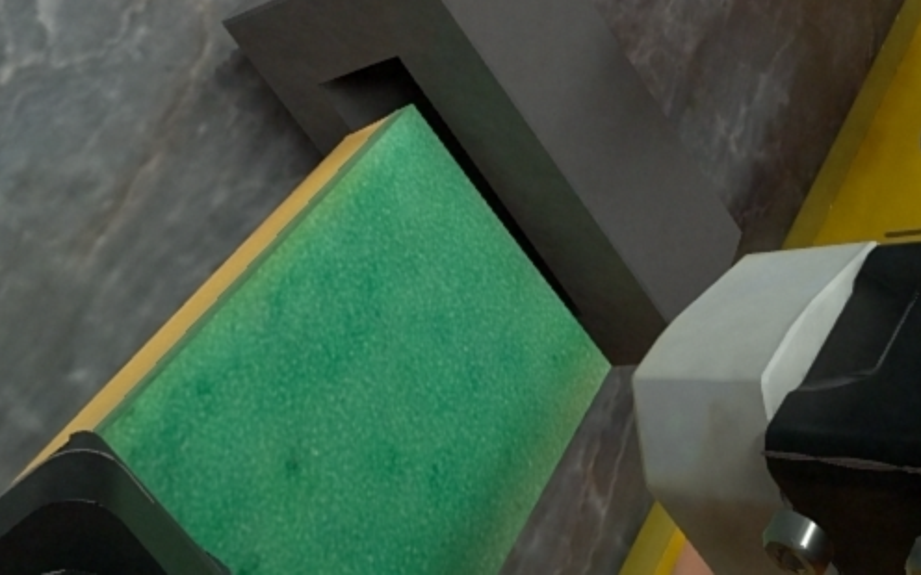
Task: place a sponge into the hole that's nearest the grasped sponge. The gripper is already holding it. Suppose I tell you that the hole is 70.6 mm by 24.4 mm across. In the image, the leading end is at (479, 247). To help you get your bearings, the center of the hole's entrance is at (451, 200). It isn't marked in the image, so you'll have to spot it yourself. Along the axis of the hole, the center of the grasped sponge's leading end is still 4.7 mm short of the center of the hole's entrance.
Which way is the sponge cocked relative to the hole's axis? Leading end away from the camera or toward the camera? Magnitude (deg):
0°
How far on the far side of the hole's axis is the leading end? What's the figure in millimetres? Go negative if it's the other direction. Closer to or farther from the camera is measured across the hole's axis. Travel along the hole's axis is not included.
+2
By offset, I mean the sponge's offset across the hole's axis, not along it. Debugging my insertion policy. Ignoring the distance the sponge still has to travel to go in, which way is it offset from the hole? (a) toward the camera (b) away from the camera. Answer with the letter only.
b
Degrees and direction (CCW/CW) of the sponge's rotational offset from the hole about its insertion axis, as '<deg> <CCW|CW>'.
7 CCW
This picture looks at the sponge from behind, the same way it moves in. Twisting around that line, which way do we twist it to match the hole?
Clockwise.
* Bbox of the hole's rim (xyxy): [315, 55, 585, 325]
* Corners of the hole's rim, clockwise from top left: (315, 83), (397, 55), (585, 315), (498, 325)
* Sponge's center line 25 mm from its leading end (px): (415, 334)
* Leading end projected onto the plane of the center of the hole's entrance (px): (488, 231)
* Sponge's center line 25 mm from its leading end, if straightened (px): (425, 341)
